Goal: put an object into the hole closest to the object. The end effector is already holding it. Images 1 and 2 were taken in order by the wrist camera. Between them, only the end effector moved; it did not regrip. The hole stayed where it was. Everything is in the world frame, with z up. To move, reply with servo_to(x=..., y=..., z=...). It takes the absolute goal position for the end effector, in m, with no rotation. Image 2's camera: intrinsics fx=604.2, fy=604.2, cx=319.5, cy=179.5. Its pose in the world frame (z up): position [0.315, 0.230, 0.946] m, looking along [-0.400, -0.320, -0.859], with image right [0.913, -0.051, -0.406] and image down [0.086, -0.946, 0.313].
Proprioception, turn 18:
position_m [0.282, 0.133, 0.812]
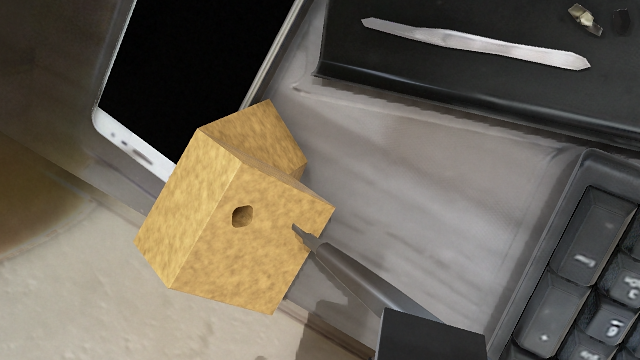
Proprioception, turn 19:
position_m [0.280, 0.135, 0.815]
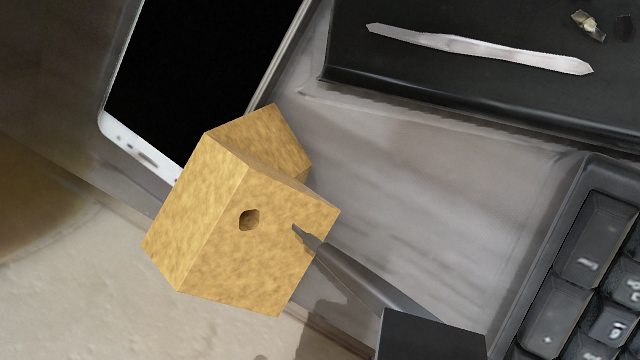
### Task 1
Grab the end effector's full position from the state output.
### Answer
[0.280, 0.135, 0.815]
